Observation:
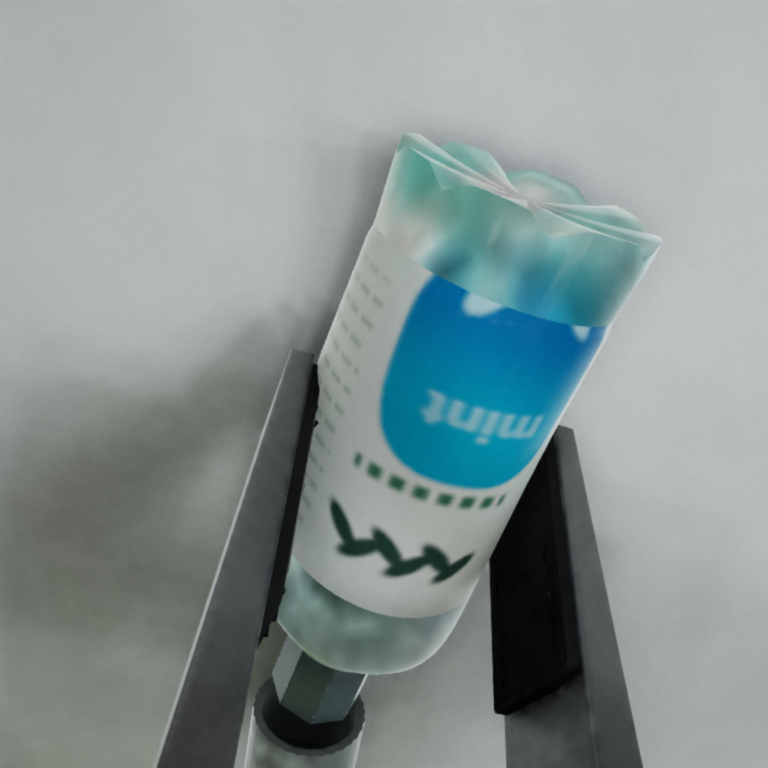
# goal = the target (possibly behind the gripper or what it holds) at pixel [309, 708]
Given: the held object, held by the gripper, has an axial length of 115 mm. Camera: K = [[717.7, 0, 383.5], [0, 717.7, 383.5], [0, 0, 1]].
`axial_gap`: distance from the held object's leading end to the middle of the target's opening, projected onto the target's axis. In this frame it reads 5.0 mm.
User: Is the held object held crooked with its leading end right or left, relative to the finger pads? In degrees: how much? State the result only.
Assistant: 0°
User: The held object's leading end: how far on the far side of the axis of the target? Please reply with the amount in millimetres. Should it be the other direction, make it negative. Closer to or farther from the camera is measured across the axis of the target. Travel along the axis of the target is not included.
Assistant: 1.9
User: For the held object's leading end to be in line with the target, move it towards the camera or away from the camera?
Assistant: towards
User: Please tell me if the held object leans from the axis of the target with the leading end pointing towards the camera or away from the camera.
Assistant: away
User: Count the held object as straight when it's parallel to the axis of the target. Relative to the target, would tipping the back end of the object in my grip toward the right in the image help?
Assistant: No
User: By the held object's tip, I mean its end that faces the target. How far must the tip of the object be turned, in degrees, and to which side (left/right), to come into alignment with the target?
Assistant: 9 degrees, right
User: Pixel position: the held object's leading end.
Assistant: (315, 684)
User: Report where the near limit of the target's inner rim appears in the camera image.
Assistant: (302, 748)
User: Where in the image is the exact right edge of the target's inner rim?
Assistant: (357, 716)
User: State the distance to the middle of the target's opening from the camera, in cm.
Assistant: 17.4 cm
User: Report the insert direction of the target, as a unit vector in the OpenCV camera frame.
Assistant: [-0.17, 0.91, 0.36]
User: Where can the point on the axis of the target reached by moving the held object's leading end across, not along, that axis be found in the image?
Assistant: (312, 691)
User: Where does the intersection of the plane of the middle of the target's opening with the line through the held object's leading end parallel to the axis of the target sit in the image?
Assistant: (311, 701)
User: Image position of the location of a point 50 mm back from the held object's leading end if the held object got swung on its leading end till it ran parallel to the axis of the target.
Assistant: (350, 488)
